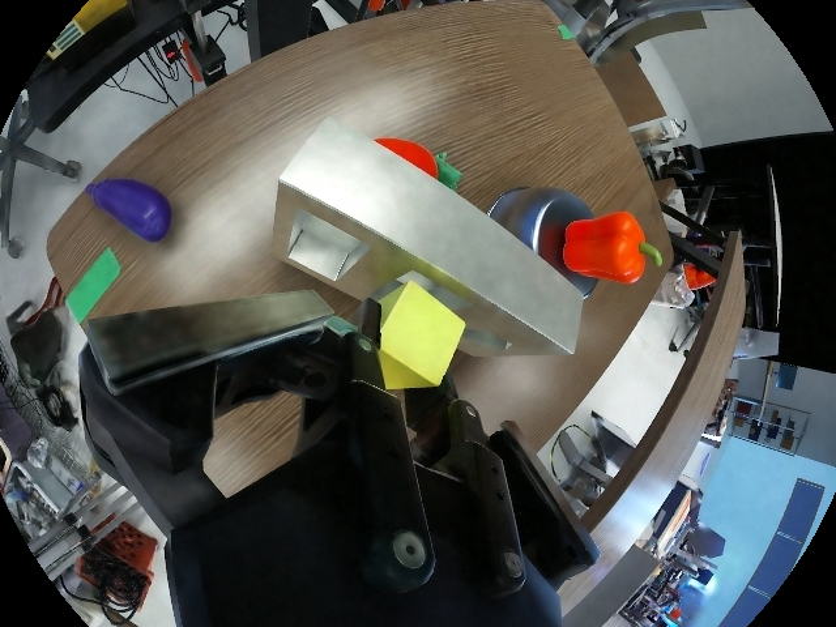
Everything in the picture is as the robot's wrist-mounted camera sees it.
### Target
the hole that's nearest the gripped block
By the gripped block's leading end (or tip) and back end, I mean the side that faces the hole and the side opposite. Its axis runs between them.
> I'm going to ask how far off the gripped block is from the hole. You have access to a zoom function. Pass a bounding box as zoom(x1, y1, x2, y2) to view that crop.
zoom(300, 190, 510, 400)
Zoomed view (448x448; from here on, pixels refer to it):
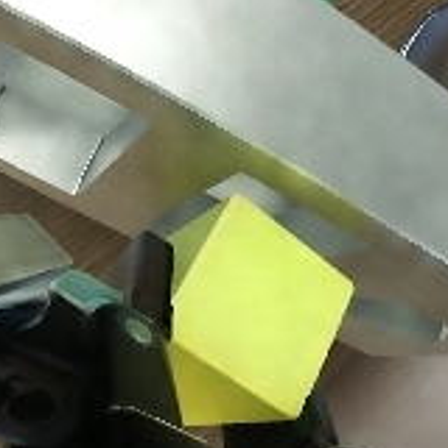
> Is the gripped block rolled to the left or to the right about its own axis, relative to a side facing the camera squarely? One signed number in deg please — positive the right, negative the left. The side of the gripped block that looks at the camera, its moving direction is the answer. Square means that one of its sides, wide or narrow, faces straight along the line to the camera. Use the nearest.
+18
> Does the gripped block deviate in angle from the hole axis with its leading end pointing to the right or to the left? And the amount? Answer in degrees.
right, 6°
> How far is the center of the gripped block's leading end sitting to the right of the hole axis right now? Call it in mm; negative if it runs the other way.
-0.5
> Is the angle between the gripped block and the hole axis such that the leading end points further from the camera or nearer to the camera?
further
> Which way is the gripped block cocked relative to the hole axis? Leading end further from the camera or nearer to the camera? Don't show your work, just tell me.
further
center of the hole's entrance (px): (238, 236)
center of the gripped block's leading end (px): (221, 274)
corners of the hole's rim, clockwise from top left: (137, 228), (241, 171), (372, 247), (237, 278)
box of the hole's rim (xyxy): [137, 171, 372, 278]
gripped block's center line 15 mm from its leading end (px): (190, 331)
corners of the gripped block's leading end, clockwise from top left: (118, 266), (237, 188), (358, 284), (211, 331)
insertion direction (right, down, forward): [0.34, -0.90, 0.29]
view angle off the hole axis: 71°
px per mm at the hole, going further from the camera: 1.4
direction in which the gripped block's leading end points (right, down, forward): [0.40, -0.79, 0.47]
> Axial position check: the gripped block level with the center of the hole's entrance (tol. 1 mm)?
no
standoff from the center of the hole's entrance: 10.4 mm
